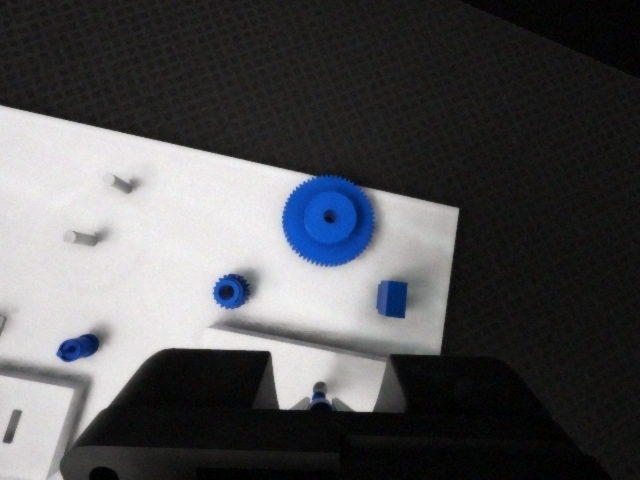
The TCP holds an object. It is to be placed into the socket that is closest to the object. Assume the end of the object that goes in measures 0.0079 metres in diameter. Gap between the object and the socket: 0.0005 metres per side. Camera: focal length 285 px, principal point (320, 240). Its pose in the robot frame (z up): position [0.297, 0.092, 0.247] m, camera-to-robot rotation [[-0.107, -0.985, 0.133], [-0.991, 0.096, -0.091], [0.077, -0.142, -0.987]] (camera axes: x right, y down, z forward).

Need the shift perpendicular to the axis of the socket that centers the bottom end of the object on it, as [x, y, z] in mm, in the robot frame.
[2.1, -1.9, 0.0]

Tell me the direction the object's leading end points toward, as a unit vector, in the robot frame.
[-0.10, -0.02, -0.99]

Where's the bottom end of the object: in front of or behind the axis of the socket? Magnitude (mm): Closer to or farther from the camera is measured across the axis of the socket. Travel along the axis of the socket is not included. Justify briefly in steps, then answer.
Leading end at (318, 398), socket at (320, 389)
Gap along the axis ≈ 7.3 mm
Pushed straight in, it lands at (317, 393)
Its miss has a component of 3.5 px away from the viewer
Scale that way ≈ 1.77 px/mm
Offset = 3.5 / 1.77 = 2.0 mm
Final answer: Behind, 2.0 mm

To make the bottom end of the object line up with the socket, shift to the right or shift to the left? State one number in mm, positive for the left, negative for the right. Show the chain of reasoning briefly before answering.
Leading end at (318, 398), socket at (320, 389)
Gap along the axis ≈ 7.3 mm
Pushed straight in, it lands at (317, 393)
Its miss has a component of 3.5 px to the left
Scale that way ≈ 1.68 px/mm
Offset = 3.5 / 1.68 = 2.1 mm
Final answer: -2.1

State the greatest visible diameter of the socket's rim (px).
16 px

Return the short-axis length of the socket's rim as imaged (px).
15 px

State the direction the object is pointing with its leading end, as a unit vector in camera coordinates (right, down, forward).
[-0.05, 0.24, 0.97]

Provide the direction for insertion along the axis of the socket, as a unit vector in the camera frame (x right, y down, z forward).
[-0.08, 0.14, 0.99]

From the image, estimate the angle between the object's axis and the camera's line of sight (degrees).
15 deg

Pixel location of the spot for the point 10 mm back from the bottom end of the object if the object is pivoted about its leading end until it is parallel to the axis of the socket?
(320, 406)
